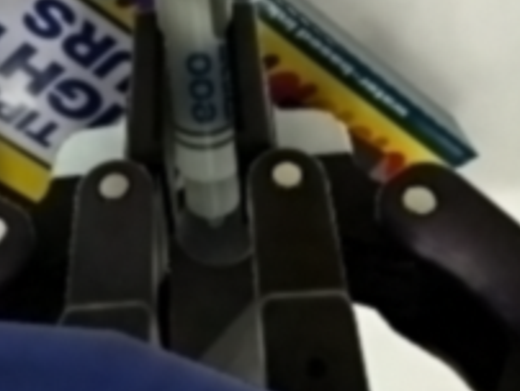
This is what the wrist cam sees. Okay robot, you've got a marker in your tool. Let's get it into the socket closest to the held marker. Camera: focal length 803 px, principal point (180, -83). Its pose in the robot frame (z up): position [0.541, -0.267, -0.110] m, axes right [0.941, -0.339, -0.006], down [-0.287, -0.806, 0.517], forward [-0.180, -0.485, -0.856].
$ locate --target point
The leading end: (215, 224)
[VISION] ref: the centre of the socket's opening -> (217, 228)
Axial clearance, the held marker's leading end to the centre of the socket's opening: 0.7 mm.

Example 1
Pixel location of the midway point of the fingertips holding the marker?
(198, 40)
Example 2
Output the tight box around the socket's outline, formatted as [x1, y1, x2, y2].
[178, 196, 256, 263]
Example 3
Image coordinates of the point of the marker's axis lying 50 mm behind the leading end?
(195, 31)
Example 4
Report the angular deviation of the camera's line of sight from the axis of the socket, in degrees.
38°
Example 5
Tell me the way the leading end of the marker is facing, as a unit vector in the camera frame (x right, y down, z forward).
[0.10, 0.91, 0.40]
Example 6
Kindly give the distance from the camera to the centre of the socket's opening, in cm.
18.9 cm
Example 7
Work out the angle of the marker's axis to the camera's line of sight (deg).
45°
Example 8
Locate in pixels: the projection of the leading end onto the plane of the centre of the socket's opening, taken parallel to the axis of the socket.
(215, 227)
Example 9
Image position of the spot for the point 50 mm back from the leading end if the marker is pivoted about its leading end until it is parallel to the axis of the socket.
(222, 49)
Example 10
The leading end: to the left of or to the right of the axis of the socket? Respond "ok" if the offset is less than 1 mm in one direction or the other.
ok
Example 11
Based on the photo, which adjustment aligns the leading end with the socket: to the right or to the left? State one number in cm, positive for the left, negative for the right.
-0.04
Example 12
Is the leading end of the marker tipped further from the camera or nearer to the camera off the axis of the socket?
nearer
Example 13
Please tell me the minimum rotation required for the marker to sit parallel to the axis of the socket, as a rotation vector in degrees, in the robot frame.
[7, -2, -6]
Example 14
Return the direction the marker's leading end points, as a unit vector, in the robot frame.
[-0.24, -0.96, 0.12]
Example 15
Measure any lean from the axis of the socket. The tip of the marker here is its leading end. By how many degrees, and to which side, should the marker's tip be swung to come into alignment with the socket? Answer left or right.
6 degrees, left
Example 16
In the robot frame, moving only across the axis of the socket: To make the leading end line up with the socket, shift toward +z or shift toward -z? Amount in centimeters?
+z, 0.04 cm
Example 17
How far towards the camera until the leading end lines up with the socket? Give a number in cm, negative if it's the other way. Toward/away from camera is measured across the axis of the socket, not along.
+0.04
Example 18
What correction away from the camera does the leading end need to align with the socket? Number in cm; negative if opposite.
-0.04
